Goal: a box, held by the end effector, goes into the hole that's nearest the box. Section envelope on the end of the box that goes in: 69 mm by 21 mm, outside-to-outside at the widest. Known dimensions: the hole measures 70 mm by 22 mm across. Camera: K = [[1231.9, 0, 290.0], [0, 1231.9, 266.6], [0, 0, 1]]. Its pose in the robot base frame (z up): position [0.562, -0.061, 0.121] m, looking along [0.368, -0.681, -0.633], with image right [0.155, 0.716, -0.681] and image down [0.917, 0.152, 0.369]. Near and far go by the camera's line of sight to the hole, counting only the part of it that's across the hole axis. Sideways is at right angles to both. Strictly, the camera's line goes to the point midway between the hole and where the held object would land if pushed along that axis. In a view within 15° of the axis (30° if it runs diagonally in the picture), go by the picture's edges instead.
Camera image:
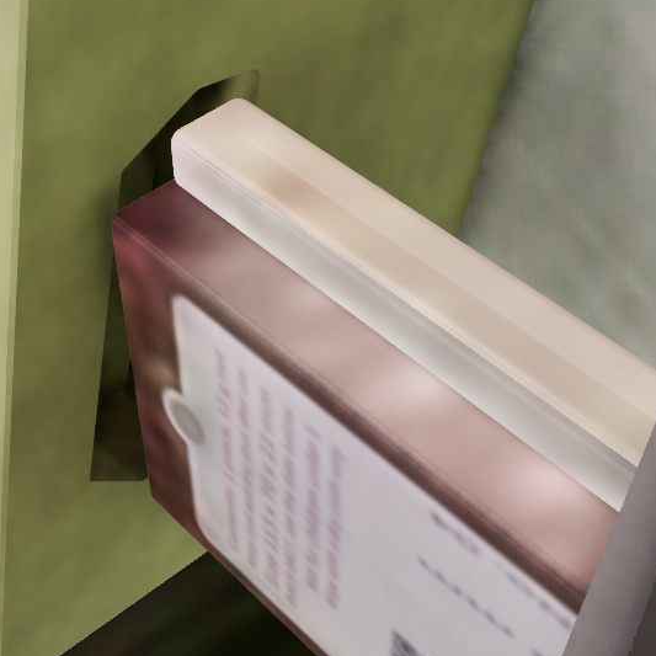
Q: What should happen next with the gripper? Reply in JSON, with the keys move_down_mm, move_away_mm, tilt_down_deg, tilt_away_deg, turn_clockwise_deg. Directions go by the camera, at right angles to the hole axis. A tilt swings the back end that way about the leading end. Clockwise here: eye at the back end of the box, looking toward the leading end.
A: {"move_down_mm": 0.0, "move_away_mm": 0.4, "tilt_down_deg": 0, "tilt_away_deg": 4, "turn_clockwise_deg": 11}

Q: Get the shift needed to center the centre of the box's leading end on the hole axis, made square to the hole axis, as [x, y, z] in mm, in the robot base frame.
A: [0.3, -0.1, -0.3]

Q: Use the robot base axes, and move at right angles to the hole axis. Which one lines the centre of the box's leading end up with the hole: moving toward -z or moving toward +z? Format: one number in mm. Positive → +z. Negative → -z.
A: -0.3

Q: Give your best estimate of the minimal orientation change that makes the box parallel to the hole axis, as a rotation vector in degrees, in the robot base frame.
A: [-3, 1, -3]

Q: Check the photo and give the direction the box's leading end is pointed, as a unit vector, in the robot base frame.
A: [-0.37, -0.93, -0.05]
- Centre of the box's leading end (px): [192, 330]
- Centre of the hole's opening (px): [167, 310]
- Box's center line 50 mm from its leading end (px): [481, 568]
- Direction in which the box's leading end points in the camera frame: [-0.69, -0.50, 0.53]
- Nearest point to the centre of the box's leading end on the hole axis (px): [193, 331]
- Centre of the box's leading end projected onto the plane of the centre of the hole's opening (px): [165, 309]
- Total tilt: 4°
